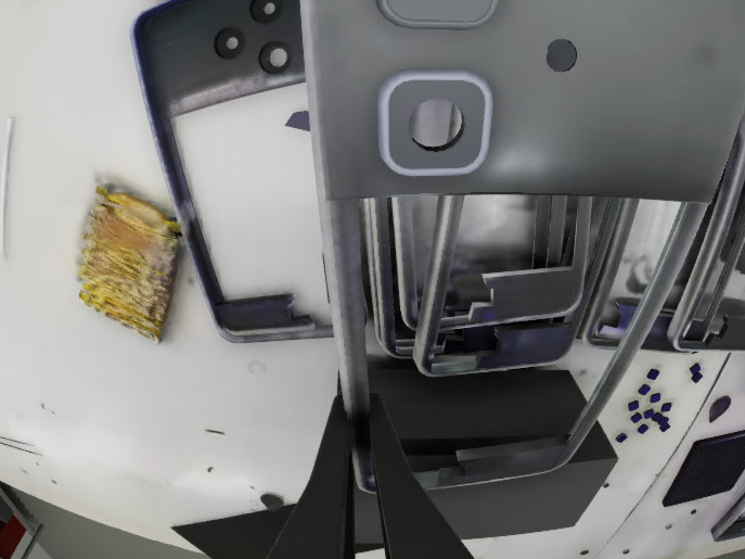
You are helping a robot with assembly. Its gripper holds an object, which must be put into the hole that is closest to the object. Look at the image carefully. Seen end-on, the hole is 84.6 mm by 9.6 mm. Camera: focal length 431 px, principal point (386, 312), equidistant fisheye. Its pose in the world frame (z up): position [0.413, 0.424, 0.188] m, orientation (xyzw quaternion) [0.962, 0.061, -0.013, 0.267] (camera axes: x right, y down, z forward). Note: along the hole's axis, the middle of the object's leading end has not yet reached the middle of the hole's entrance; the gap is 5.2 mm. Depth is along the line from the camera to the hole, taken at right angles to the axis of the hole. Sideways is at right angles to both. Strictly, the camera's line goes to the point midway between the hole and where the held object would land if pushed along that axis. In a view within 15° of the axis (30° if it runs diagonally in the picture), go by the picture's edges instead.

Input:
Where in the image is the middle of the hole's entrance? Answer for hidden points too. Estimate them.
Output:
(467, 445)
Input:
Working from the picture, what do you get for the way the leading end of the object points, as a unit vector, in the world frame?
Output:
[0.10, -0.97, -0.22]
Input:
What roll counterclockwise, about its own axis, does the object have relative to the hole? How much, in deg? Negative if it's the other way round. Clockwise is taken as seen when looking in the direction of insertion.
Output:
+2.1
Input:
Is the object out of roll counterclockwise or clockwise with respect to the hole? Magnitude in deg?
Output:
2.1° counterclockwise
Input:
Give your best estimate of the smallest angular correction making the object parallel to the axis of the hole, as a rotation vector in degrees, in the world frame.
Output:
[-13, 0, -4]
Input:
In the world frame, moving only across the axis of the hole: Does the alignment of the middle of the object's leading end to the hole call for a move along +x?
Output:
Yes
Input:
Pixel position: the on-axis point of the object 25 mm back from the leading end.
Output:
(474, 447)
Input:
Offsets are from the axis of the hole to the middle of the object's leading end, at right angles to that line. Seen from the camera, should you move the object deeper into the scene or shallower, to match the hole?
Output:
Deeper
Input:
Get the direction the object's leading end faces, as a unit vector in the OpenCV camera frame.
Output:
[0.01, 0.72, 0.69]
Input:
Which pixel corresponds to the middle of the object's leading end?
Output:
(464, 477)
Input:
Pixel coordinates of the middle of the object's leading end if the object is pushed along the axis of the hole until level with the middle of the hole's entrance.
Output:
(461, 484)
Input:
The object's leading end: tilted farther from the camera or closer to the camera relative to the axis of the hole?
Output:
Farther
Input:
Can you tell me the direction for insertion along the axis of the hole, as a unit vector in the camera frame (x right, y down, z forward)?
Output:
[-0.07, 0.85, 0.51]
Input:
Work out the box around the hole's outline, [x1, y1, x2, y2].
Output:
[369, 433, 557, 455]
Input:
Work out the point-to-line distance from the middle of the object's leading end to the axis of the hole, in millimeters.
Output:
21.9
